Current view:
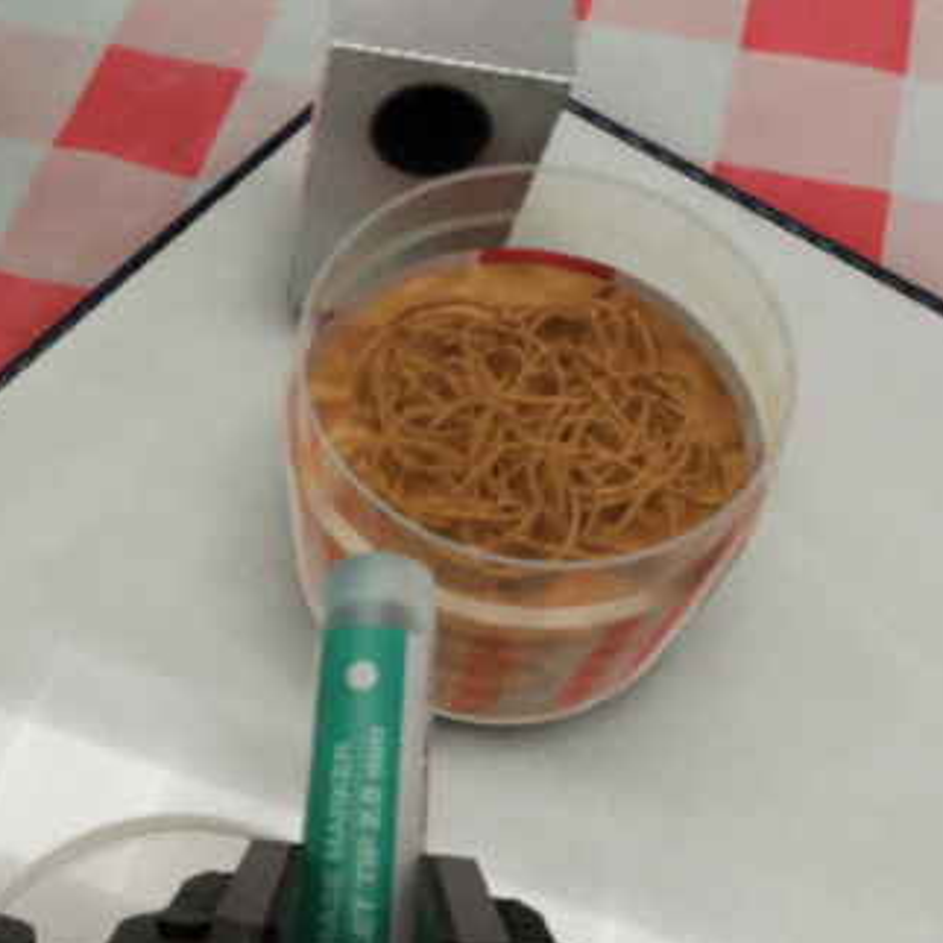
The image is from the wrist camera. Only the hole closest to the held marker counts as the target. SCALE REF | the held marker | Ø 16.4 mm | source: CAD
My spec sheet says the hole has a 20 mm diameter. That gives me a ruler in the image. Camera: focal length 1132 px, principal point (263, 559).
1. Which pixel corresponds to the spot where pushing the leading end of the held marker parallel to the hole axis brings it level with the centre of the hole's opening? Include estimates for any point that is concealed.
(416, 114)
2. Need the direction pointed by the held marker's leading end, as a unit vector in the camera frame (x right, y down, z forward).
[0.11, -0.90, 0.41]
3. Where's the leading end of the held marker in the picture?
(381, 570)
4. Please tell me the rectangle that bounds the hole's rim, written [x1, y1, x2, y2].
[375, 88, 485, 173]
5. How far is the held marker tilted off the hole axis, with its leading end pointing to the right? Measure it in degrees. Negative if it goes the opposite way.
0
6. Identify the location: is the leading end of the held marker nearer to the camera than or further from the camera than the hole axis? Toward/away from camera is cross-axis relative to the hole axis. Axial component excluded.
Nearer
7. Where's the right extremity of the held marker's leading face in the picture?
(435, 573)
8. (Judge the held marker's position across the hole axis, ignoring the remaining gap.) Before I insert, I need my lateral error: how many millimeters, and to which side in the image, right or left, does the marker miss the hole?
3 mm, left
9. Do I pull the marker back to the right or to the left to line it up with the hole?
right
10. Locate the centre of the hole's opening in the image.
(430, 132)
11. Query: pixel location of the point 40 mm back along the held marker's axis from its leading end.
(362, 848)
